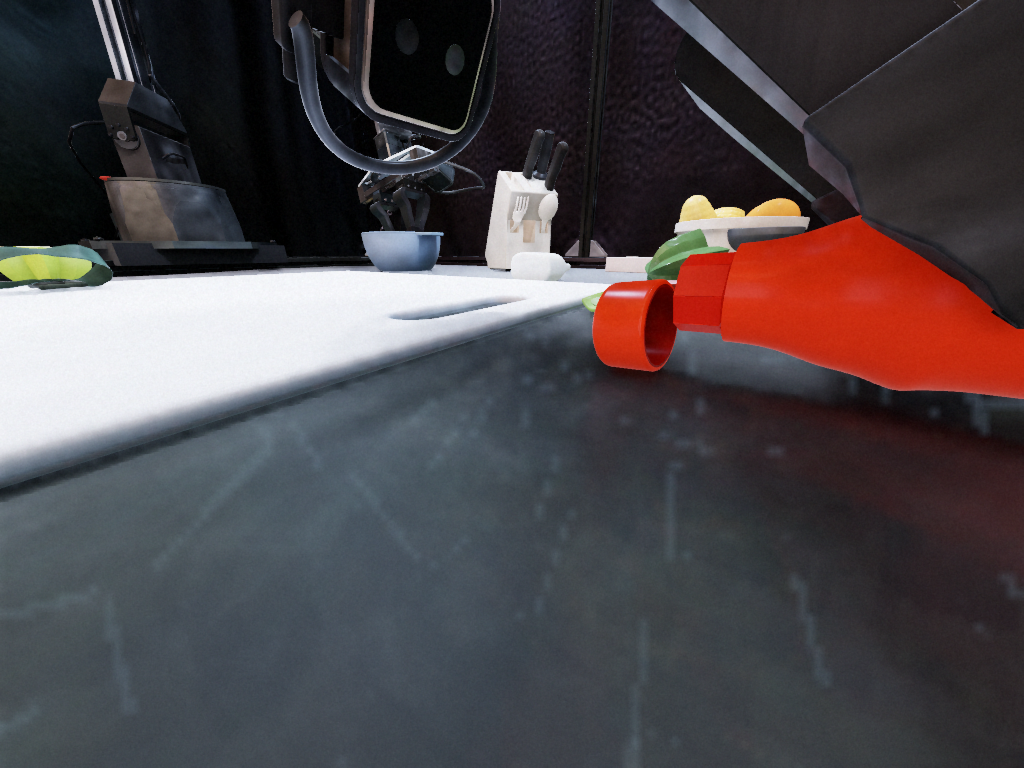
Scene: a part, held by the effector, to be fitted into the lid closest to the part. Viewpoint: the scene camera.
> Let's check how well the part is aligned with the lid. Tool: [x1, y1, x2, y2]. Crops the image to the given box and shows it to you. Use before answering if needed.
[594, 30, 1024, 460]
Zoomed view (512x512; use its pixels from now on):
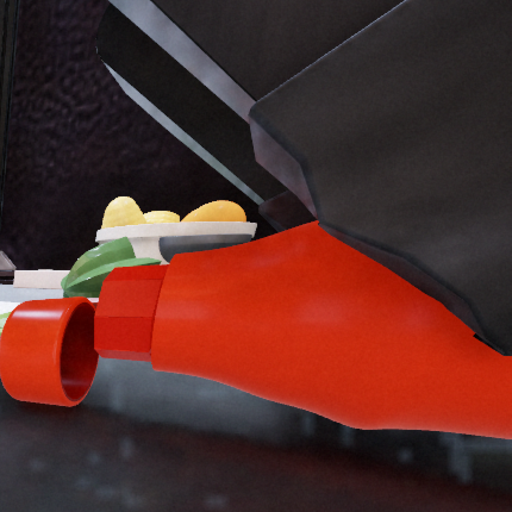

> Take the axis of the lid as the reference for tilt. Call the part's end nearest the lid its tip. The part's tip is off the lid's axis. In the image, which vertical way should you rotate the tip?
Down

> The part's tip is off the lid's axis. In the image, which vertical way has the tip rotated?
Up

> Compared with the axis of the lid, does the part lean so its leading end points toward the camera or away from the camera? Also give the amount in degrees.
Toward, 4°

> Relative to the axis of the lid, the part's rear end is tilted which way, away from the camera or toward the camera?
Away

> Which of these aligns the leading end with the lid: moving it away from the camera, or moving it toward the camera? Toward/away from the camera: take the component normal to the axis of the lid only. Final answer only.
Toward

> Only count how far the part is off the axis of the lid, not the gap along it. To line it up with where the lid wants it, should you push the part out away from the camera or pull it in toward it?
Pull in
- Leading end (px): (108,314)
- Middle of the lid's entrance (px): (81,353)
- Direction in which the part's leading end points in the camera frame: [-0.74, -0.19, 0.64]
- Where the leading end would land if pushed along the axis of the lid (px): (90,314)
